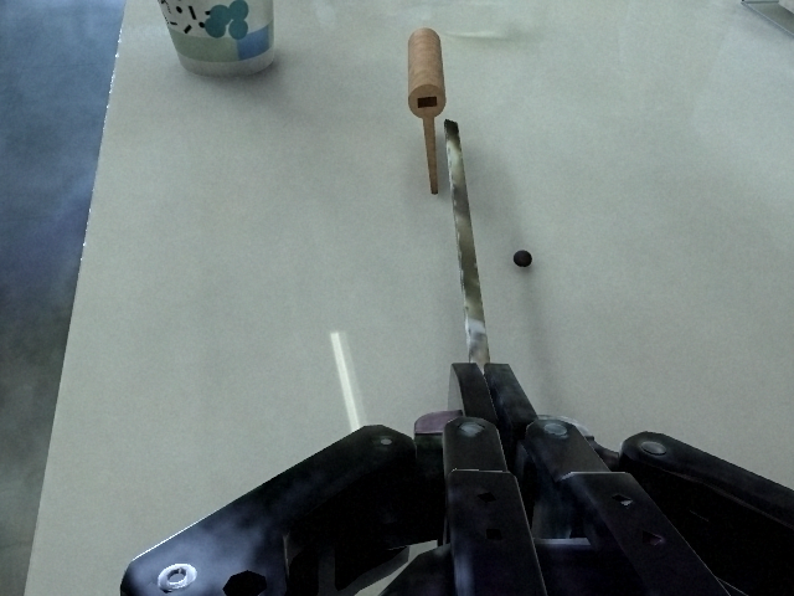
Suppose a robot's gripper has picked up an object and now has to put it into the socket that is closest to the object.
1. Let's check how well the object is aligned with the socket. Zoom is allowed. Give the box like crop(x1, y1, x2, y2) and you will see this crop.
crop(370, 70, 500, 200)
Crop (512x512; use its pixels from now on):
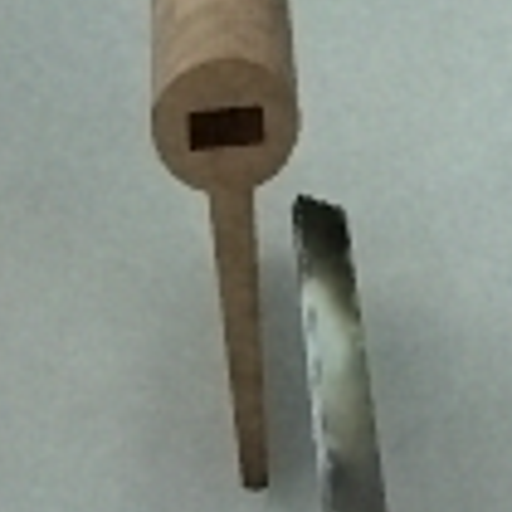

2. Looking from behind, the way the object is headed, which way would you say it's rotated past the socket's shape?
Clockwise.

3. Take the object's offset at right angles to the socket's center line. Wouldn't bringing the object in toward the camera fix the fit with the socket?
Yes

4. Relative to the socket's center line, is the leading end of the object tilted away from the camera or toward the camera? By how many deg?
0°

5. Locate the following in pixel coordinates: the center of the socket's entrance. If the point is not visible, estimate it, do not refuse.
(225, 128)

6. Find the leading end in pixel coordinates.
(318, 209)

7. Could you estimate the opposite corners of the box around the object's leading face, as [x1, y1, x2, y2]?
[290, 193, 346, 224]

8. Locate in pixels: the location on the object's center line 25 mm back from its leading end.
(333, 332)

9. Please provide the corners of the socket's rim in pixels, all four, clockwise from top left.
(185, 112), (263, 104), (265, 143), (188, 151)

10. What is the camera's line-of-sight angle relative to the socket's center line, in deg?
28

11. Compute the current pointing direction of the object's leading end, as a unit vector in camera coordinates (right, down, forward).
[0.00, -0.72, 0.69]

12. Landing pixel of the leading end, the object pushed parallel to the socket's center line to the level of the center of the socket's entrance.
(315, 176)

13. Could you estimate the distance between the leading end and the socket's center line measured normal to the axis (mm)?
12.0
